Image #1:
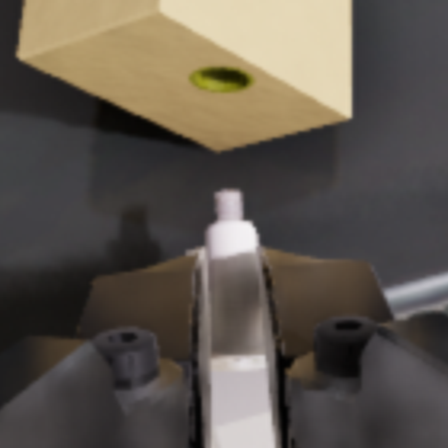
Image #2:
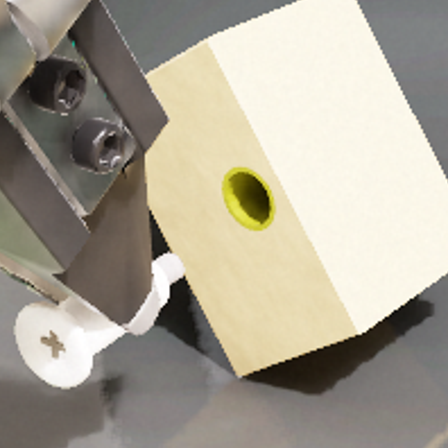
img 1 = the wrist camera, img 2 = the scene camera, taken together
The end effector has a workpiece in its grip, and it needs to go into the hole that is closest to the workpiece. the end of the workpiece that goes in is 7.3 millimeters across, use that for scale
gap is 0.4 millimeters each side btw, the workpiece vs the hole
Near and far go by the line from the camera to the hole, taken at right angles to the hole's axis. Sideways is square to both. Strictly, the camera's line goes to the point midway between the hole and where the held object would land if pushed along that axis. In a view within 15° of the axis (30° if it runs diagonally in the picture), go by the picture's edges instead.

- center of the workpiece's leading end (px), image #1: [228, 192]
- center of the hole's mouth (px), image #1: [221, 79]
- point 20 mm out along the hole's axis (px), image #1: [215, 212]
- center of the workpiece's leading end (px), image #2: [174, 264]
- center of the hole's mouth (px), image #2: [248, 198]
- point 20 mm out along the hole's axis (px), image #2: [144, 255]
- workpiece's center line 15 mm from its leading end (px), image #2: [97, 315]
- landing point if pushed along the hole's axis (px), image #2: [256, 218]
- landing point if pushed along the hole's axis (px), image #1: [232, 86]
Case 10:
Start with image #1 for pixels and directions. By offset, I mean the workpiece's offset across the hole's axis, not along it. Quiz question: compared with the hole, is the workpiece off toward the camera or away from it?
Away from it
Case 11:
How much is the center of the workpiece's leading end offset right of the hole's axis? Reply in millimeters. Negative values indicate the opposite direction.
+1.6
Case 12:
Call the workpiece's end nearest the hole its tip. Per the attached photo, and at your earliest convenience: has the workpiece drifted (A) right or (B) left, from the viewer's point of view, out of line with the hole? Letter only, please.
A
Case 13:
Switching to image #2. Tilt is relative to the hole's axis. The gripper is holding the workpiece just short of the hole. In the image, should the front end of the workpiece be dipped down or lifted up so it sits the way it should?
down
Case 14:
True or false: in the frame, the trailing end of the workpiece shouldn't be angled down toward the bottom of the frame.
True
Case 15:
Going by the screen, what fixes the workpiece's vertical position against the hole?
Bring it higher
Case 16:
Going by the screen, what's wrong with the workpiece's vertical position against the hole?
It's low
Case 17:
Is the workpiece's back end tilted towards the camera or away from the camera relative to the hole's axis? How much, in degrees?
4.2° towards
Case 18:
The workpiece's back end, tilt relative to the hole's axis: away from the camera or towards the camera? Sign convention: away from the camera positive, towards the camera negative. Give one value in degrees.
-4.2
